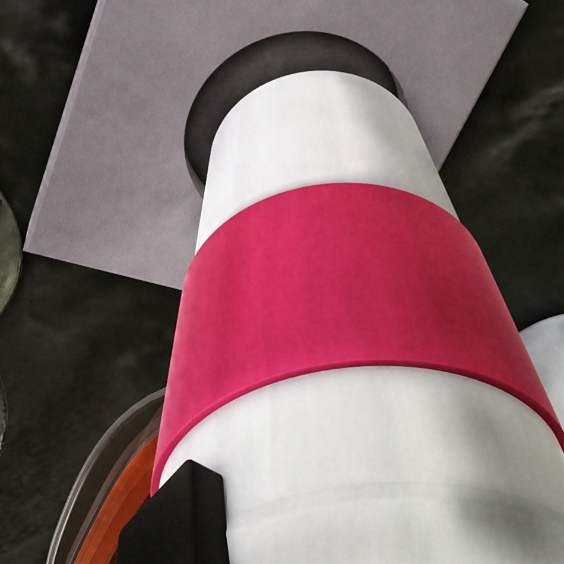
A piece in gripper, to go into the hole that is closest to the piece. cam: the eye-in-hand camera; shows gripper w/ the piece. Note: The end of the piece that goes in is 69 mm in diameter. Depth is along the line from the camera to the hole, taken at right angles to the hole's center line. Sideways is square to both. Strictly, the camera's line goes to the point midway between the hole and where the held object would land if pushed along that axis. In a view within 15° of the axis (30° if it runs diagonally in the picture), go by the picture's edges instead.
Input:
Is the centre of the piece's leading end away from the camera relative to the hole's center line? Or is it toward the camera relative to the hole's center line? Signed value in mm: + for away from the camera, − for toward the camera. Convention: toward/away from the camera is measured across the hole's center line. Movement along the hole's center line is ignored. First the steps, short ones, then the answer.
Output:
Leading end at (315, 160), hole at (298, 141)
Gap along the axis ≈ 7.1 mm
Pushed straight in, it lands at (311, 150)
Its miss has a component of 13.4 px away from the camera
Scale that way ≈ 2.69 px/mm
Offset = 13.4 / 2.69 = 5.0 mm
Answer: +5.0

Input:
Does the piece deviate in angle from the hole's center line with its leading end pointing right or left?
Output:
right

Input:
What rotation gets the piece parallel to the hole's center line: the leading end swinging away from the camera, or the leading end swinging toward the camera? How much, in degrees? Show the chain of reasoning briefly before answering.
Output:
If it were straight, the piece would be seen about 29° from end-on
It's seen about 36° from end-on
Its tail end leans 36 - 29 = 7° away from the camera, so its leading end points toward the camera
Answer: away, 7°

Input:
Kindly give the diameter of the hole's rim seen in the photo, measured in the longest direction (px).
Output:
229 px

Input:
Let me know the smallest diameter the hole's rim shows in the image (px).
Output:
202 px

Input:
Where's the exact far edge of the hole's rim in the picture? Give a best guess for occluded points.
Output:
(333, 229)

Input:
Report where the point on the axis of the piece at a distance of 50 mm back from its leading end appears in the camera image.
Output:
(329, 266)

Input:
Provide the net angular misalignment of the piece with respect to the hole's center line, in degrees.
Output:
10°
